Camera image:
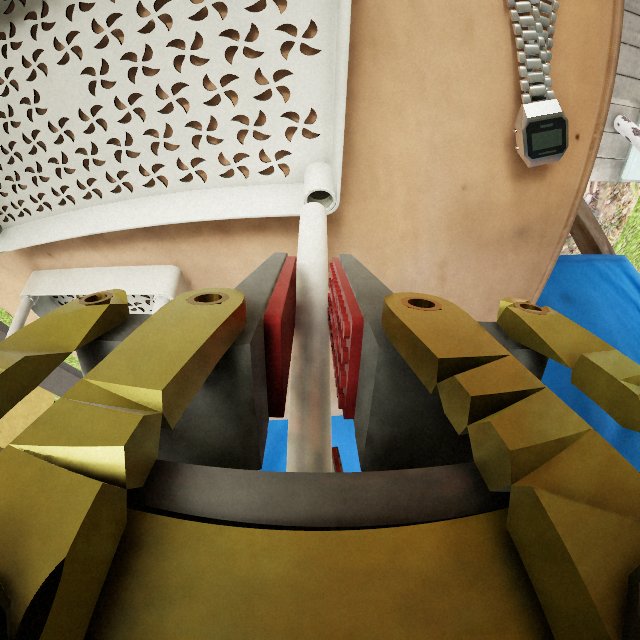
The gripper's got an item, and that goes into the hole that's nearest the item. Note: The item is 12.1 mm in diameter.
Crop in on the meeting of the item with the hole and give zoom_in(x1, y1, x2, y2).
zoom_in(260, 160, 370, 270)
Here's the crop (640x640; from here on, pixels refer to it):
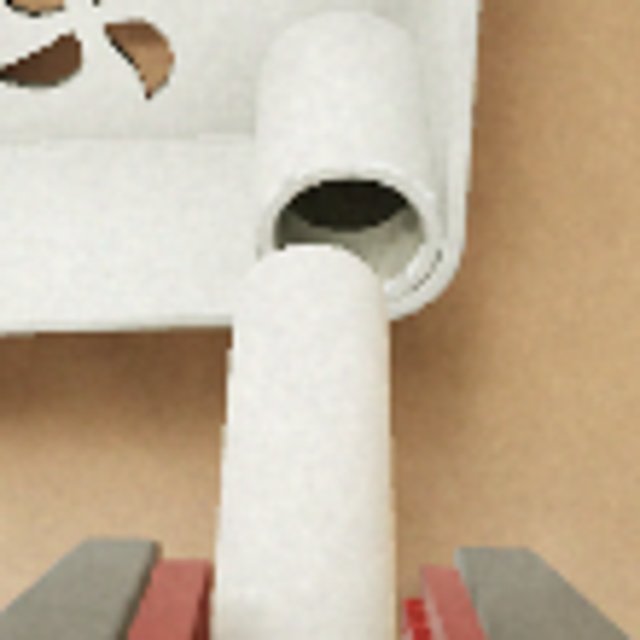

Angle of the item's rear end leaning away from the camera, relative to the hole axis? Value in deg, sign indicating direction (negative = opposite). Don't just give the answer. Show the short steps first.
If it were straight, the item would be seen about 40° from end-on
It's seen about 35° from end-on
Its rear end leans 40 - 35 = 5° closer to the camera, so its leading end points farther from the camera
So: -5

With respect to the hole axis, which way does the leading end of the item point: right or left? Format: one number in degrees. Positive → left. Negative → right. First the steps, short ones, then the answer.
Leading end at [311, 304]
20 mm back along its center line: [307, 460]
If it were straight, that would be at [312, 477]
The difference has a component of 4.6 px left
At about 13.66 px/mm, that's 4.6 / 13.66 = 0.3 mm
Its rear end leans asin(0.3 / 20) = 1° that way, so its leading end points right
So: -1

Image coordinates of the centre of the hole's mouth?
[349, 238]

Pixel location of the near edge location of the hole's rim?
[348, 179]

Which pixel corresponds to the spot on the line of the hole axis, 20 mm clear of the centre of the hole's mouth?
[354, 396]

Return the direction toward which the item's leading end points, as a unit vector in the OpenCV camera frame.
[0.00, -0.81, 0.59]

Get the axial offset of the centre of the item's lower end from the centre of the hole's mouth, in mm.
8.5 mm

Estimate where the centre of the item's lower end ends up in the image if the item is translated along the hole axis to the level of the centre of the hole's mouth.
[310, 241]
